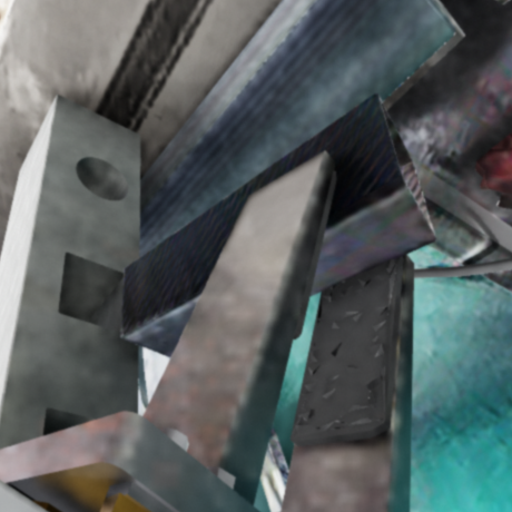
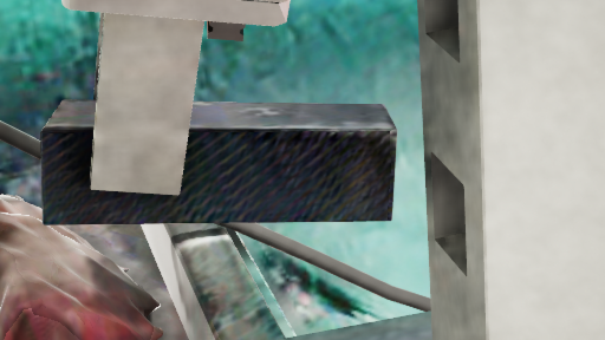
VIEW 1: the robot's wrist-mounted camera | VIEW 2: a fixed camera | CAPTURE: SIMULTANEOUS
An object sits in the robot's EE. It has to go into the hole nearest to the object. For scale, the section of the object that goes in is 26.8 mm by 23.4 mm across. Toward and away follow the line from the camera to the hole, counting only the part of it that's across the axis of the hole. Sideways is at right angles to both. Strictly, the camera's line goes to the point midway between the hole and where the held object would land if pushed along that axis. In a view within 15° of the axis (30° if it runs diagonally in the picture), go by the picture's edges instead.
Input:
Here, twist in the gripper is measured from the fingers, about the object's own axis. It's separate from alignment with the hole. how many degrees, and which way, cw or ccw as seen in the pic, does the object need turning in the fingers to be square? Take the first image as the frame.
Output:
21° cw
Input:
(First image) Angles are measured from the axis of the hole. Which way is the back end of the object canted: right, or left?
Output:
It's canted right.
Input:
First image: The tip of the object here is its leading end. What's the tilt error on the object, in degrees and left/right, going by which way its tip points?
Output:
14° left
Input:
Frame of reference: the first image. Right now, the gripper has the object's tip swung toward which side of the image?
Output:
Left
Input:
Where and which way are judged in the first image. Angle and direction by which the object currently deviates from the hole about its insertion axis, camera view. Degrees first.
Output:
3° counterclockwise
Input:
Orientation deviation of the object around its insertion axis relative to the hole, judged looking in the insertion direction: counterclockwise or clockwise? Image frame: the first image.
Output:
counterclockwise
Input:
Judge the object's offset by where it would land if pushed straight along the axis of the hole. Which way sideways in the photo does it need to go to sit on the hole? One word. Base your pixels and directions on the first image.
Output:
left
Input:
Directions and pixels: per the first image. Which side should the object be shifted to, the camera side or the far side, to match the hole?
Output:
The far side, 3.4 mm.
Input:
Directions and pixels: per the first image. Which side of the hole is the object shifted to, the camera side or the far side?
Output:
The camera side, 3.4 mm.
